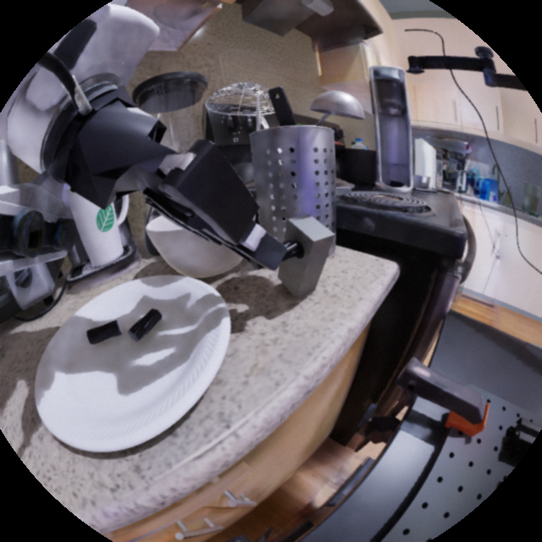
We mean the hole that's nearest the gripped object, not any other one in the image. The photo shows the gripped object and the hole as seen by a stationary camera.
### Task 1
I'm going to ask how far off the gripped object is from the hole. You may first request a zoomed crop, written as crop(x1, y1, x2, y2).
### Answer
crop(210, 210, 310, 310)
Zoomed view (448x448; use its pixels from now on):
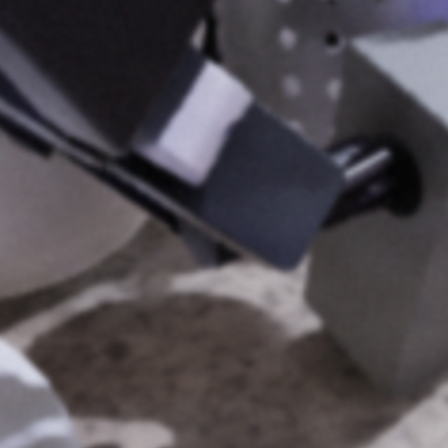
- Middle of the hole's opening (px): (392, 175)
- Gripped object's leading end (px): (374, 170)
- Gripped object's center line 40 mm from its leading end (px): (197, 230)
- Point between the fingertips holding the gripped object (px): (270, 213)
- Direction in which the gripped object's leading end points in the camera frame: [0.84, -0.32, 0.44]
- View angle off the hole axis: 55 deg
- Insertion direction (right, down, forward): [0.84, -0.32, 0.44]
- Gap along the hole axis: 4 mm
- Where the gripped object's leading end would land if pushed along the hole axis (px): (391, 165)
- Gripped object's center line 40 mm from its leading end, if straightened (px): (197, 230)
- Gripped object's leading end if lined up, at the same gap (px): (375, 181)
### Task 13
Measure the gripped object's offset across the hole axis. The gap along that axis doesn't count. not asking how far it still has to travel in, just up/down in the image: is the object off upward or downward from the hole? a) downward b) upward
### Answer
b
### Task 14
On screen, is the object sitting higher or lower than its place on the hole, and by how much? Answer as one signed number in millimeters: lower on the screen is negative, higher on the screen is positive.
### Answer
+2 mm
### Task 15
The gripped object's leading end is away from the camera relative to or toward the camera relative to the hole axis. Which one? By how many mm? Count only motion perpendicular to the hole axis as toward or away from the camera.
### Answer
Toward, 1 mm
